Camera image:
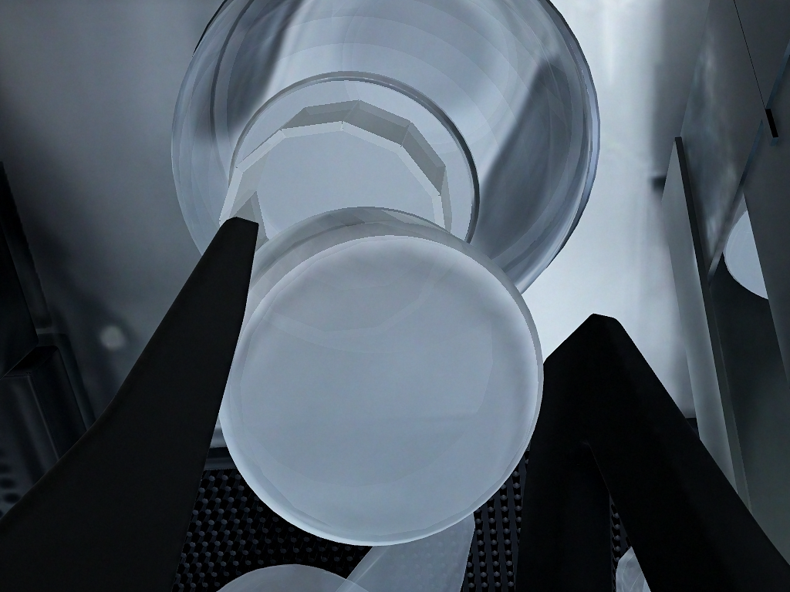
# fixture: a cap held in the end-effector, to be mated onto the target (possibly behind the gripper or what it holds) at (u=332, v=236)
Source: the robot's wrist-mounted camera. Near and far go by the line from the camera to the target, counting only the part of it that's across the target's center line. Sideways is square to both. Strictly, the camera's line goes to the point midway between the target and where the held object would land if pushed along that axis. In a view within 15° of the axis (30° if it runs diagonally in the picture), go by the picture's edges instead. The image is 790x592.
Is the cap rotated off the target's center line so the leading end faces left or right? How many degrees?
left, 12 degrees
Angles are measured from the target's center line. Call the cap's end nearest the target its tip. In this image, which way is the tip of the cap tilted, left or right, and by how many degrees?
Left, 12 degrees
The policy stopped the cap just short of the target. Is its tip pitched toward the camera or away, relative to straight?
Its tip is pitched away from the camera.
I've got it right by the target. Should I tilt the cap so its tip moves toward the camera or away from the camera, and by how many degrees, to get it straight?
Tip toward the camera, 22°
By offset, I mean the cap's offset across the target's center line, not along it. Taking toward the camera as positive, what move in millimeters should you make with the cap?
7.8 mm
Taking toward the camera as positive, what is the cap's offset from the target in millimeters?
-7.8 mm
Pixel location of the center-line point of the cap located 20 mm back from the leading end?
[398, 392]
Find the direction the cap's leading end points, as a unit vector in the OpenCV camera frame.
[-0.22, -0.14, 0.97]
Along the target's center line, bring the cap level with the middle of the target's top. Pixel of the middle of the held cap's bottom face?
[381, 303]
